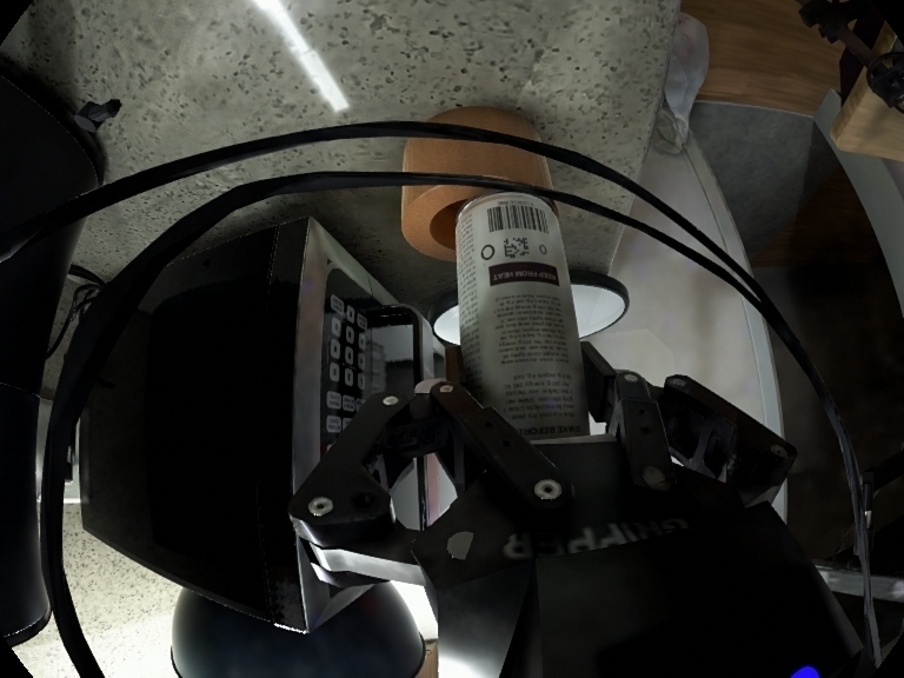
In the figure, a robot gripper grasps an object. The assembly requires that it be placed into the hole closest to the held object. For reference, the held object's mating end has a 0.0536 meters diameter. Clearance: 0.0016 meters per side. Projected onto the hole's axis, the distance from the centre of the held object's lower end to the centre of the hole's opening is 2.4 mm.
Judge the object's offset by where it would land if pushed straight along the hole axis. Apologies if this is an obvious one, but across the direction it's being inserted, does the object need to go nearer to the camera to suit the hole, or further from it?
further
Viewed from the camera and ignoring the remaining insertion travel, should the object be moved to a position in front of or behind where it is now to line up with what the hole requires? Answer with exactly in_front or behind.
behind
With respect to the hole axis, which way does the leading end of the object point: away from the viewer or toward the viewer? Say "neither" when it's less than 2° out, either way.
away
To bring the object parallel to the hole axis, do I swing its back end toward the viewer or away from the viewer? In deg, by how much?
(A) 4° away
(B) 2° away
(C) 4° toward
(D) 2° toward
A
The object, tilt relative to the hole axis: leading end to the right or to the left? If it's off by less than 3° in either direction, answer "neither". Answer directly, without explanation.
neither
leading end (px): x=505, y=219
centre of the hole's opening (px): x=480, y=227
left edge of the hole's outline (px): x=430, y=233
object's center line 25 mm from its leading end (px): x=510, y=258
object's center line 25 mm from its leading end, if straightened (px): x=511, y=260
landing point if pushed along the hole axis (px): x=505, y=215
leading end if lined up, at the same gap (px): x=481, y=231
